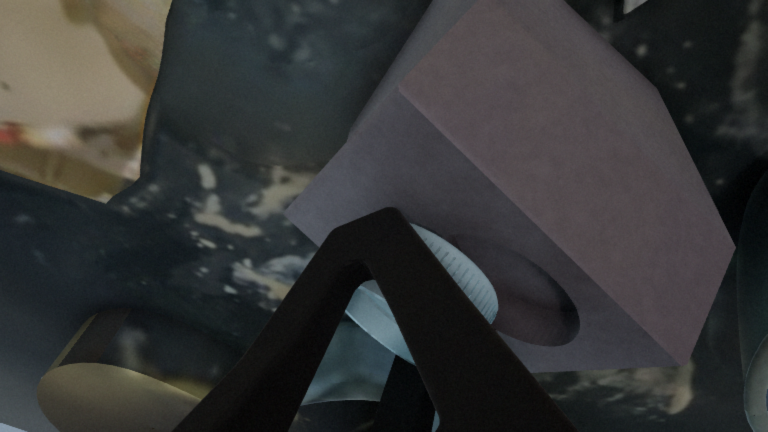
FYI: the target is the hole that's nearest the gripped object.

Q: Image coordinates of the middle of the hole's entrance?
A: (500, 292)

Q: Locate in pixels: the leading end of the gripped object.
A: (436, 267)

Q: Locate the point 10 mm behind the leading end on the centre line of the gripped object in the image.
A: (408, 305)

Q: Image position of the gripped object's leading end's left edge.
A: (376, 226)

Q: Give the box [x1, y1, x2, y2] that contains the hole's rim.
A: [430, 234, 579, 346]

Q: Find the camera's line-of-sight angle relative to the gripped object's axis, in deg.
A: 69.1°

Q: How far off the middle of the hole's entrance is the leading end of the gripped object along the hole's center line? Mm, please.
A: 4.1 mm

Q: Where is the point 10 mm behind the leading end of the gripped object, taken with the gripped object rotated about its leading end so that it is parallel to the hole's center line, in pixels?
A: (409, 304)

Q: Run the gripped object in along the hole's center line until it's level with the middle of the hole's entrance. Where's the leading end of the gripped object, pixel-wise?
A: (446, 253)

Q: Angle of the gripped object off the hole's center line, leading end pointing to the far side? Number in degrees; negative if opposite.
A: -5.4

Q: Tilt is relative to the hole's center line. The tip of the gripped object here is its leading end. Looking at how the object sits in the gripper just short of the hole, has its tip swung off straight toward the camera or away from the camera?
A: Its tip has swung 5.4° toward the camera.
